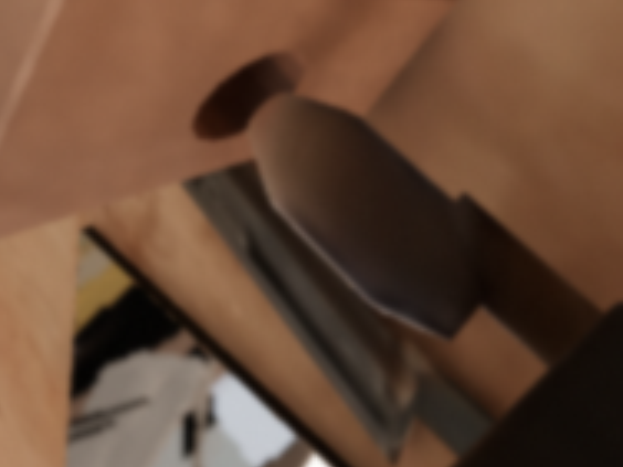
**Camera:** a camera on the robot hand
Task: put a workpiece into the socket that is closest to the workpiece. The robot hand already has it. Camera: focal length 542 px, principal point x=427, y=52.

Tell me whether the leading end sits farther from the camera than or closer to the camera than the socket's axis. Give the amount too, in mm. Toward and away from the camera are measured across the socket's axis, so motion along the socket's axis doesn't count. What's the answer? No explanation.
1.6 mm farther

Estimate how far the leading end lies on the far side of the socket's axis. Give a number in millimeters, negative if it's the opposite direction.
1.6

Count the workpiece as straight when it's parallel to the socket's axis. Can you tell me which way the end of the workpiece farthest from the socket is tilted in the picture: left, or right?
Right

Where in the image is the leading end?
x=269, y=114

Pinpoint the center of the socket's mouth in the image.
x=252, y=96

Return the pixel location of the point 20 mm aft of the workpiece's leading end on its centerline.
x=362, y=200

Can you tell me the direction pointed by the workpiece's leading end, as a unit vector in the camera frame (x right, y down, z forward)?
[-0.76, -0.59, 0.27]

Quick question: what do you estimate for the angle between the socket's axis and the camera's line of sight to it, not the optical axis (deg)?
64.3

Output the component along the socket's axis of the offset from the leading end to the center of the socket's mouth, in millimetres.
3.3

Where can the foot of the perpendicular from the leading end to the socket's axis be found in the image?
x=265, y=112

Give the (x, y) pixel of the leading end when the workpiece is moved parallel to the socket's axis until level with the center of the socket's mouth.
x=257, y=98

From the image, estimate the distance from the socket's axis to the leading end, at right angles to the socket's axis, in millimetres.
1.7
